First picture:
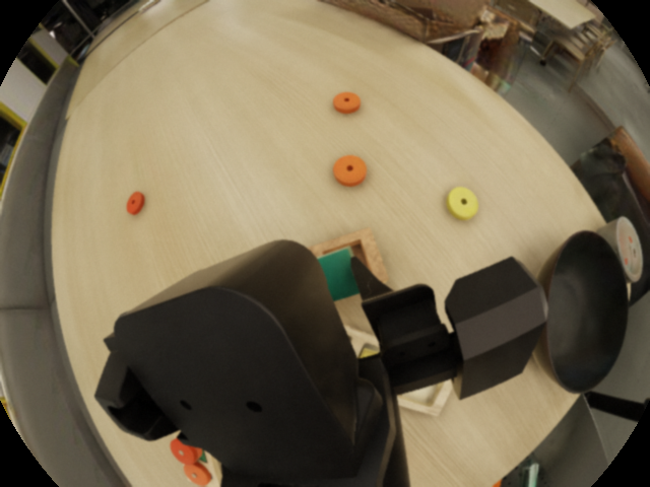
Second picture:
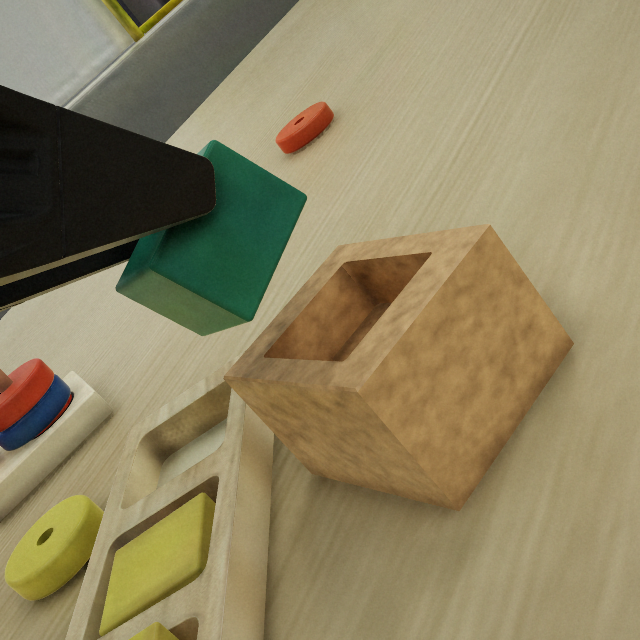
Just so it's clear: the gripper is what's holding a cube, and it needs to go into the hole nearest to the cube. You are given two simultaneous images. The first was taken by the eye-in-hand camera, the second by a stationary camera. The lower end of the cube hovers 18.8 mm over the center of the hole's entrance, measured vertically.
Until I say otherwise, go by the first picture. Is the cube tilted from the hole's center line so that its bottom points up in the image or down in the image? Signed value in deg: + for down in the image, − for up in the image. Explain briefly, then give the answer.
Bottom at (336,271)
20 mm back along its center line: (333,277)
If it were straight, that would be at (334,267)
The difference has a component of 9.4 px down in the image
At about 1.42 px/mm, that's 9.4 / 1.42 = 6.6 mm
Its tail end leans asin(6.6 / 20) = 19° that way, so its bottom points up in the image
So: -19
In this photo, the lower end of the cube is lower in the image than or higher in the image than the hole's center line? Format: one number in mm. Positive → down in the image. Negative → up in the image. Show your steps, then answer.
Bottom at (336,271), hole at (347,263)
Gap along the axis ≈ 18.8 mm
Pushed straight in, it lands at (338,275)
Its miss has a component of 11.1 px down in the image
Scale that way ≈ 1.16 px/mm
Offset = 11.1 / 1.16 = 9.6 mm
So: 9.6
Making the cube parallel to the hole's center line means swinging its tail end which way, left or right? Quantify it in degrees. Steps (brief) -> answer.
Bottom at (336,271)
20 mm back along its center line: (333,277)
If it were straight, that would be at (334,267)
The difference has a component of 1.9 px left
At about 1.43 px/mm, that's 1.9 / 1.43 = 1.3 mm
Its tail end leans asin(1.3 / 20) = 4° that way, so its bottom points right
So: Right, 4 degrees
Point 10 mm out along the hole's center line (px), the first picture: (346,261)
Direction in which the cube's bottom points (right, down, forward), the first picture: [0.18, -0.08, 0.98]
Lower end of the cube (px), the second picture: (254,270)
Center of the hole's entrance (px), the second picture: (344,306)
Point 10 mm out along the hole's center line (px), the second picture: (318,275)
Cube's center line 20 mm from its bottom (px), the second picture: (178,227)
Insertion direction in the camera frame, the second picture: [0.60, 0.71, 0.37]
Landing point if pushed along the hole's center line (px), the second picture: (303,327)
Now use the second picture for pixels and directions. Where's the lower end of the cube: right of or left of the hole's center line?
Left
